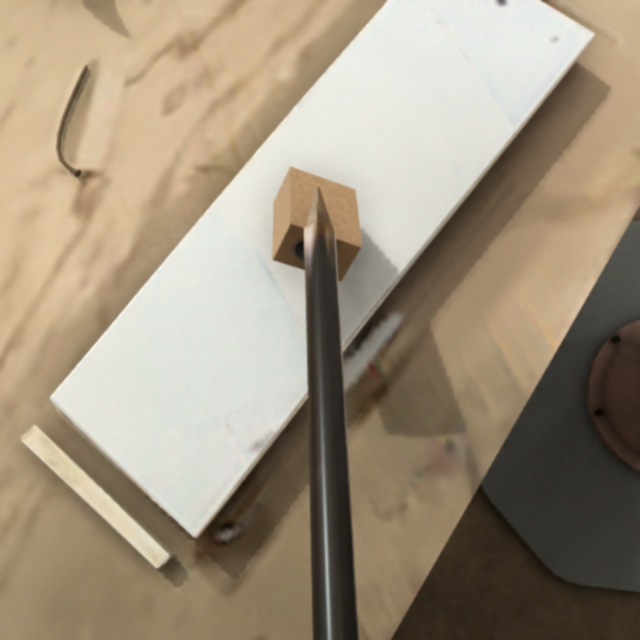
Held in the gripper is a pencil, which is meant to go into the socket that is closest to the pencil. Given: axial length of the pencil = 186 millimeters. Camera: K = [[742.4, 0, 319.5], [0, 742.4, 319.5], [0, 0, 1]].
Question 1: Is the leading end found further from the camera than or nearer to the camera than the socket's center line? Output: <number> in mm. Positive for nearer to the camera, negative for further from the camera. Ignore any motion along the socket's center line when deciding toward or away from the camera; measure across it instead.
19.7
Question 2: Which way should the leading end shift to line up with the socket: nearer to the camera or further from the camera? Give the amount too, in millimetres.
Further, 19.7 mm
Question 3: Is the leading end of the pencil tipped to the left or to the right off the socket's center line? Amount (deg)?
Right, 1 degree
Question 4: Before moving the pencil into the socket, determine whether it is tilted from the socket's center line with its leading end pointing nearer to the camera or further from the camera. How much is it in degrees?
Nearer, 11 degrees
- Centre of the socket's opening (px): (308, 250)
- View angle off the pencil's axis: 44 degrees
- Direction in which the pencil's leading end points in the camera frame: [-0.03, -0.81, 0.59]
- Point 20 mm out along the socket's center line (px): (309, 299)
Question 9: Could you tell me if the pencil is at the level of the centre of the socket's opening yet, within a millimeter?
Yes
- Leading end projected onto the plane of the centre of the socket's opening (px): (318, 186)
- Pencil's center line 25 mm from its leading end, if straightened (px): (321, 249)
